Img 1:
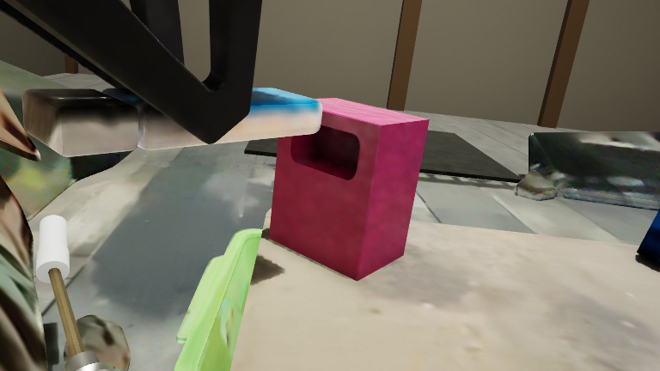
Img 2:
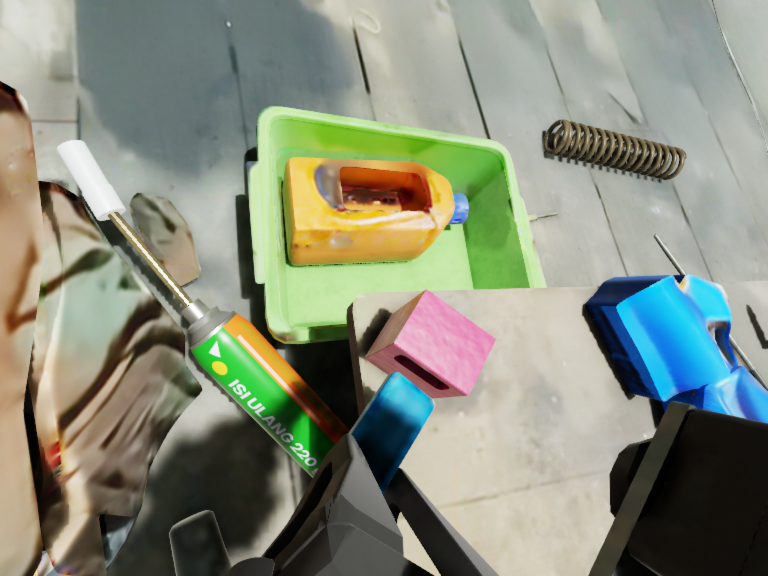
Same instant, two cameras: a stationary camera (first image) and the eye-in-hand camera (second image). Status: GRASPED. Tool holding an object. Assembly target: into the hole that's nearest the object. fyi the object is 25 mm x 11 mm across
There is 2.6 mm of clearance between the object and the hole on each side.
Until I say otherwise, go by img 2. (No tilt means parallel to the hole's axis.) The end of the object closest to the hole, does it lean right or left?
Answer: It leans right.

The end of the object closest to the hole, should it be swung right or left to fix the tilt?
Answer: It should be swung left.

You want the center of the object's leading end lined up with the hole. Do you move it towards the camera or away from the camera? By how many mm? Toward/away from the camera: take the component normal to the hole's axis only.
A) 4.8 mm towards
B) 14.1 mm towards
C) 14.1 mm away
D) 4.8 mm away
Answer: C

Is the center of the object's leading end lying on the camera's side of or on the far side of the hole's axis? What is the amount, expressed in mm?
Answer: 14.1 mm to the camera's side

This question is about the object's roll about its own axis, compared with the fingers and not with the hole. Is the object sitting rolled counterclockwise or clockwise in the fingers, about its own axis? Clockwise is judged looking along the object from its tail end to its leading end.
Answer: counterclockwise

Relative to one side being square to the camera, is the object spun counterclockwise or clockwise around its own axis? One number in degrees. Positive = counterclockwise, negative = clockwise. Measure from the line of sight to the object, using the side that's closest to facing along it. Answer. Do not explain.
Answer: -16
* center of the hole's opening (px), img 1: [323, 149]
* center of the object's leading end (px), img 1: [297, 110]
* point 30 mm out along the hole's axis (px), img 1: [261, 159]
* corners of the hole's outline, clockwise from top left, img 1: [293, 117], [361, 136], [354, 182], [289, 160]
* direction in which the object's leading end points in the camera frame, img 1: [0.66, -0.15, 0.73]
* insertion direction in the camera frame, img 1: [0.61, -0.16, 0.77]
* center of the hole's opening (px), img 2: [421, 372]
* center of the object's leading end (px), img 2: [413, 386]
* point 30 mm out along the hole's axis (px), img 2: [391, 426]
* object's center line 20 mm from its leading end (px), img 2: [390, 423]
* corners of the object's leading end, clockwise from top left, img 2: [390, 371], [397, 369], [438, 402], [429, 402]
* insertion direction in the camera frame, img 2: [0.50, -0.77, 0.40]
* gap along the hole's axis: 11.3 mm
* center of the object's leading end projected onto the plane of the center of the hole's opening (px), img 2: [425, 365]
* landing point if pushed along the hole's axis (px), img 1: [319, 108]
